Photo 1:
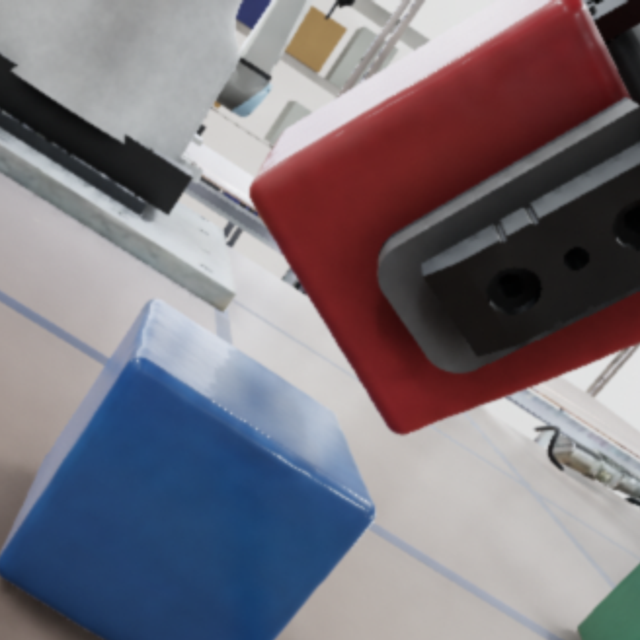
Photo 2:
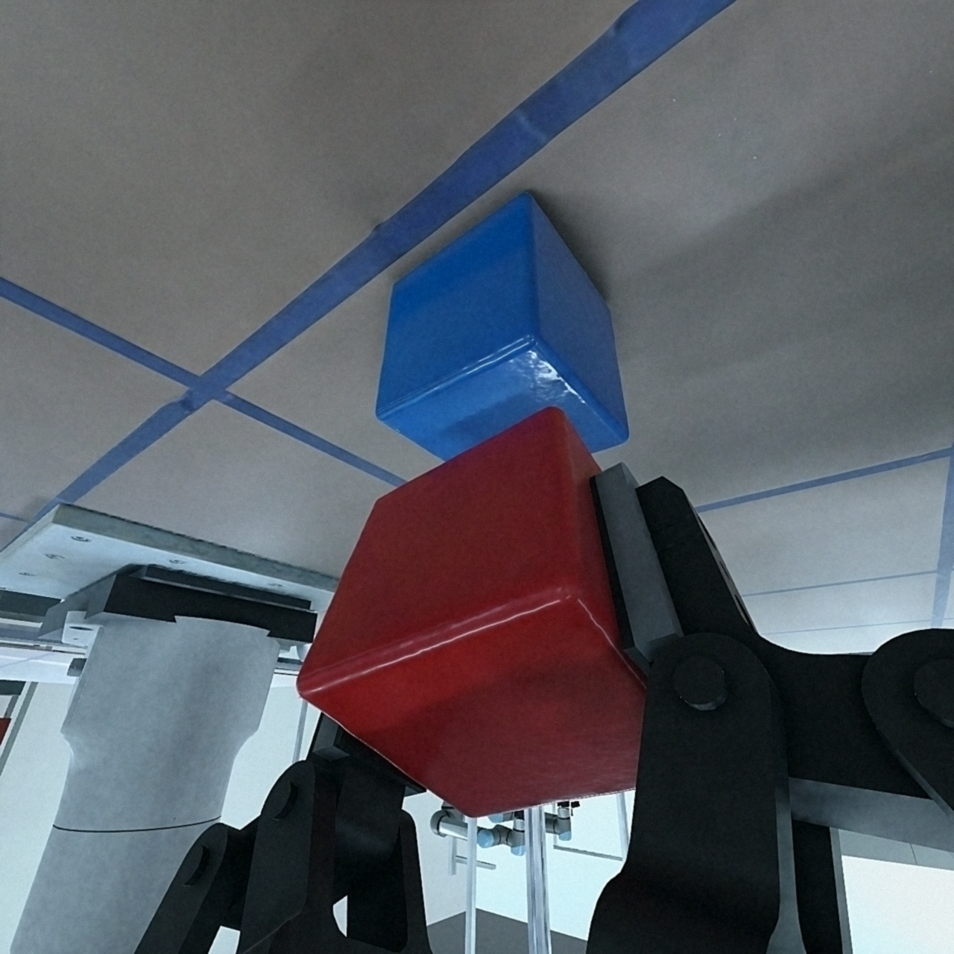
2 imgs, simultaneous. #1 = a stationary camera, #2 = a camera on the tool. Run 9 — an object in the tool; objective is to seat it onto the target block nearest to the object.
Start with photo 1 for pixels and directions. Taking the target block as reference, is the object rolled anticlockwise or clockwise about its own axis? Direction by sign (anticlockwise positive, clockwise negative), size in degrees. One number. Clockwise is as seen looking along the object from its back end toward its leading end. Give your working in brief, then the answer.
Across its leading end, its midline runs from (260, 159) to (391, 381)
Matched to the target block, that would run from (259, 160) to (391, 378)
So it's rolled about 2° clockwise
Answer: -2

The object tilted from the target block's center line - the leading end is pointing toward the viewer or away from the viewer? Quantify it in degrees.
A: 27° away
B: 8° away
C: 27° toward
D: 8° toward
B

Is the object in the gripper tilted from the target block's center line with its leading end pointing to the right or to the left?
Left

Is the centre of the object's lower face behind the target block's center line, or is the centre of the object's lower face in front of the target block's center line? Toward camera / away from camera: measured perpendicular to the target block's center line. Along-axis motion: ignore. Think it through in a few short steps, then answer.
Photo 1: leading end at (328, 273), target block at (252, 386)
Photo 2: leading end at (516, 526), target block at (505, 434)
Let g be the gap along the axis, d the offset away from photo 1's camera, and s the offset to the right in photo 1
s ≈ -1.0 mm
In photo 1 it looks 24.8 mm out along the axis: 0.97 g + 0.24 d = 24.8
In photo 2 it looks 2.4 mm across the axis (right is positive): -0.93 d - 0.37 s = 2.4
Solving: g = 26.1 mm, d = -2.2 mm
Answer: In front
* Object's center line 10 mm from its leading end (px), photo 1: (379, 247)
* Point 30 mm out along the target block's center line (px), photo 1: (346, 257)
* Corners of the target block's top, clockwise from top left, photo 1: (153, 292), (338, 409), (383, 510), (135, 355)
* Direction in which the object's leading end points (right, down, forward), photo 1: [-0.79, 0.42, 0.44]
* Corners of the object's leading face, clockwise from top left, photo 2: (374, 497), (556, 397), (656, 555), (487, 617)
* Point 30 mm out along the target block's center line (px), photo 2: (506, 542)
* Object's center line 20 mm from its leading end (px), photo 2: (513, 590)
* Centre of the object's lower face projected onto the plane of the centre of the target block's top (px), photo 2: (514, 434)
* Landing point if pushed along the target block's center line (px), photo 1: (246, 385)
